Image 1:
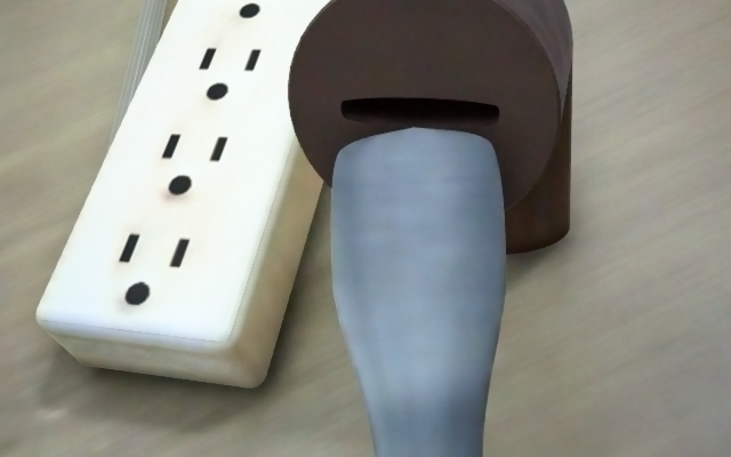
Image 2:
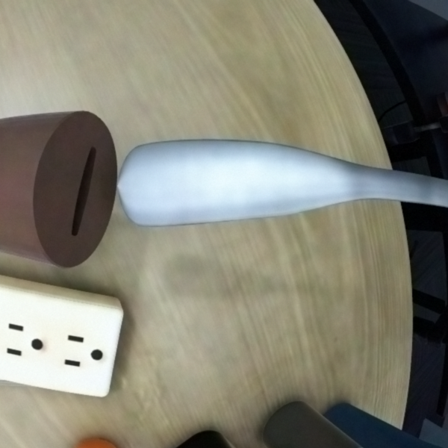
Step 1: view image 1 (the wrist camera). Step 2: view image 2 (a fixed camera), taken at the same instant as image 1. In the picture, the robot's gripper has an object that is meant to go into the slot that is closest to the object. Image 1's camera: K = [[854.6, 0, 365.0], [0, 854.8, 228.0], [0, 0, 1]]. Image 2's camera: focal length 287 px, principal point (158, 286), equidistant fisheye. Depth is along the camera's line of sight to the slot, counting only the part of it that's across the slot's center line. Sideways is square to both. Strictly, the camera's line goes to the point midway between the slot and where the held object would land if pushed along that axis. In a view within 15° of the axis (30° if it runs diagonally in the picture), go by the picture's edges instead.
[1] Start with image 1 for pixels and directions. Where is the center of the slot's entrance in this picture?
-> (418, 113)
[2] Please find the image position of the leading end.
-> (415, 132)
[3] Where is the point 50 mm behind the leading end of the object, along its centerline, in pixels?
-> (418, 361)
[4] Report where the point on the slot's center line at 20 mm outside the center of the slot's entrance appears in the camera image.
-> (389, 171)
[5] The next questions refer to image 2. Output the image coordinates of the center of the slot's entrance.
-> (84, 190)
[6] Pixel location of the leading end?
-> (118, 185)
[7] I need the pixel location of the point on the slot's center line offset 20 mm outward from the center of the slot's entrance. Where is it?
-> (151, 199)
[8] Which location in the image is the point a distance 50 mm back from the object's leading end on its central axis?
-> (314, 182)
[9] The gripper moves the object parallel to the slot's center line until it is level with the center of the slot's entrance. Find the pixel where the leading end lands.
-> (82, 182)
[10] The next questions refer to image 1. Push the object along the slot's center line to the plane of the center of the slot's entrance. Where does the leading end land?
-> (429, 102)
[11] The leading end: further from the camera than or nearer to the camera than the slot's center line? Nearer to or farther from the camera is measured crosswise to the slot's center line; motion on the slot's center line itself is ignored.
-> nearer
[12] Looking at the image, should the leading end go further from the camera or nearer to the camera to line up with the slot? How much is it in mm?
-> further, 2.6 mm
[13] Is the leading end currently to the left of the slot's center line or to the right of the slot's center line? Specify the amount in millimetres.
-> right, 0.8 mm
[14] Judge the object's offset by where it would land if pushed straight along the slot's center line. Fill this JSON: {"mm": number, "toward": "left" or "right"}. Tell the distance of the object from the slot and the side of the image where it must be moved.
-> {"mm": 0.8, "toward": "left"}
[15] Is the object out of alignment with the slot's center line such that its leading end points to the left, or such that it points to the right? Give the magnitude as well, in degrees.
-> left, 12 degrees
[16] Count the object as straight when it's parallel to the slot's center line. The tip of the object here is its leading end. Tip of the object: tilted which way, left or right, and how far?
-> 12° to the left
